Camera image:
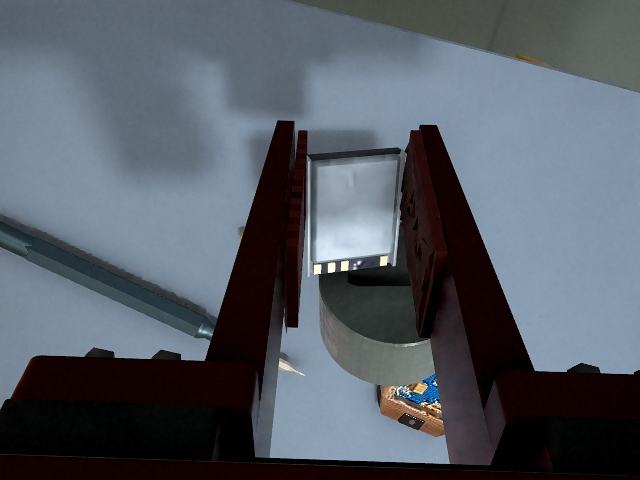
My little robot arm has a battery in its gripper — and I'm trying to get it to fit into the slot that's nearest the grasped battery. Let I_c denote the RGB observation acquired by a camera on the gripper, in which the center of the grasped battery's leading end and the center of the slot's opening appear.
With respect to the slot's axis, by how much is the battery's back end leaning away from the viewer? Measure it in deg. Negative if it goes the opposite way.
22
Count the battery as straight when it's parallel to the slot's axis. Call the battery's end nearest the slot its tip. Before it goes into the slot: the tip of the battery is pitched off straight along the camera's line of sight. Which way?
Toward the lens
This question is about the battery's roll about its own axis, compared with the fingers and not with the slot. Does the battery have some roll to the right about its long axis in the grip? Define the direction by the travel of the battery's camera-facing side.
yes
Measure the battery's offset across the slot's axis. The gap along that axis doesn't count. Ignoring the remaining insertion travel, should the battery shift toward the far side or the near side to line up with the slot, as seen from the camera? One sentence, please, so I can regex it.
It should shift toward the far side.
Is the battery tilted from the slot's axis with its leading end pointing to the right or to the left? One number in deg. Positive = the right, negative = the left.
2
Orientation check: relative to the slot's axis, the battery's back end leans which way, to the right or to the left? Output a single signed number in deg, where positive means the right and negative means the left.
-2
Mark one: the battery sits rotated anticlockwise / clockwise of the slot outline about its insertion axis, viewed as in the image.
anticlockwise
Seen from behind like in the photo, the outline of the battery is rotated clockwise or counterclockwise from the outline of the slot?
counterclockwise
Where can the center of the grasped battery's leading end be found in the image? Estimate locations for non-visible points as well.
[350, 269]
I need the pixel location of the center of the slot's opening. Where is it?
[394, 277]
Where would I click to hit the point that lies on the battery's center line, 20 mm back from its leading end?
[353, 197]
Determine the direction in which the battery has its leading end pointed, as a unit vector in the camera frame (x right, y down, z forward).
[-0.01, 0.88, 0.48]
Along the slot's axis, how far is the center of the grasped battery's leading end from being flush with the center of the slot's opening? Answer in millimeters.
5.9 mm
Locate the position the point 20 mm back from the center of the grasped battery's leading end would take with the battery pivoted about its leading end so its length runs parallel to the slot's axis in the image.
[352, 216]
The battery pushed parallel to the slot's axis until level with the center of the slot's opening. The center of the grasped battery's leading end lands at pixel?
[349, 283]
